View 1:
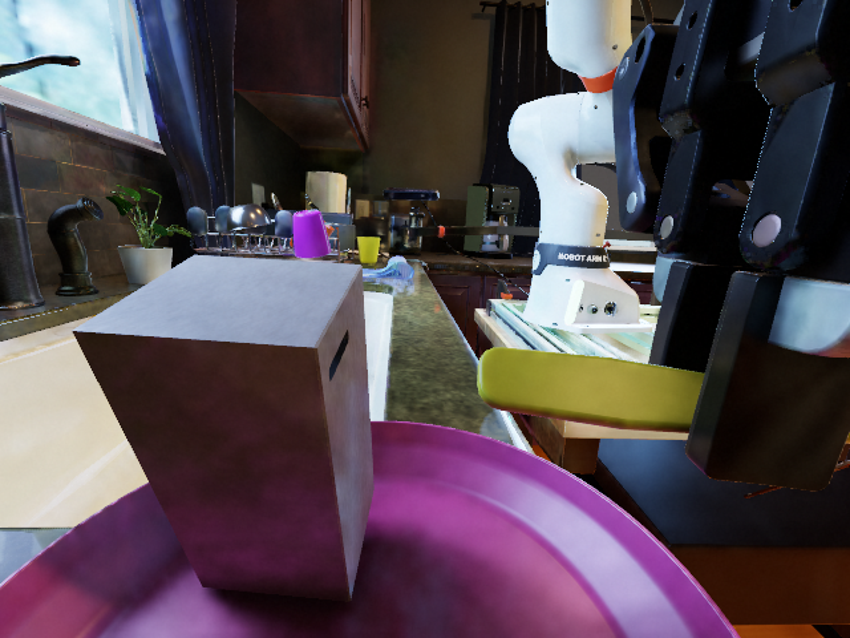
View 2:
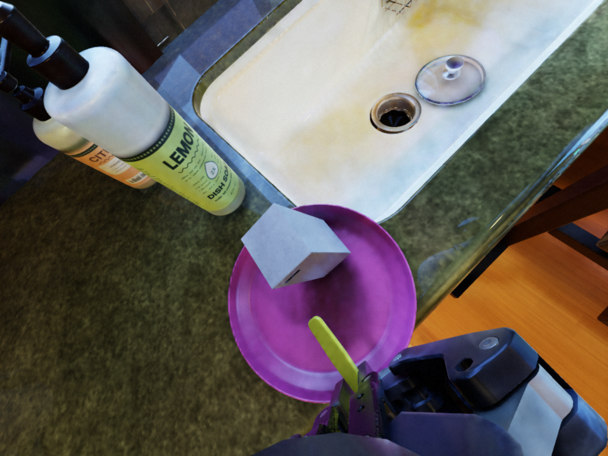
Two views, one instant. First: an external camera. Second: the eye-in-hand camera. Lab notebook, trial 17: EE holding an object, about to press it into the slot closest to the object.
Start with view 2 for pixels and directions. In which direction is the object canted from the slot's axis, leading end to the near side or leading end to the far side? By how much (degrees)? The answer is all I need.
4° to the near side

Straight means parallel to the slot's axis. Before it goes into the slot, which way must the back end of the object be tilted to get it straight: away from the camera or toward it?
The back end must be tilted 4° toward the camera.

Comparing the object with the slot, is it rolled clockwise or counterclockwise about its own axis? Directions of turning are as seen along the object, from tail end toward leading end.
Counterclockwise
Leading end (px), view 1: (477, 374)
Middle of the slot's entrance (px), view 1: (339, 353)
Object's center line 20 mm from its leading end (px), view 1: (572, 386)
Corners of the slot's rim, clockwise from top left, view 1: (348, 327), (349, 340), (330, 383), (328, 369)
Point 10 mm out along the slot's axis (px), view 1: (383, 356)
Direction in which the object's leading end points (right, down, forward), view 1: [-0.99, -0.13, 0.02]
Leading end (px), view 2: (311, 318)
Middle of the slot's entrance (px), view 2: (292, 276)
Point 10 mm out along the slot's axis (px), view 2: (299, 288)
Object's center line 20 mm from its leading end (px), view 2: (330, 344)
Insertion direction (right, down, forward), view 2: [-0.57, -0.73, 0.38]
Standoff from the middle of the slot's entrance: 31 mm
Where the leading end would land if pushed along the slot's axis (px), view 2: (287, 281)
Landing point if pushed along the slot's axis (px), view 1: (333, 364)

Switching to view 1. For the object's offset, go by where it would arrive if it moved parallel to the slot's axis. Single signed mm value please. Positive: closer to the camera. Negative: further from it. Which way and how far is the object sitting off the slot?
4

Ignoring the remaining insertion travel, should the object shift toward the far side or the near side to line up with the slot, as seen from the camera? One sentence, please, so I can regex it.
It should shift toward the far side.
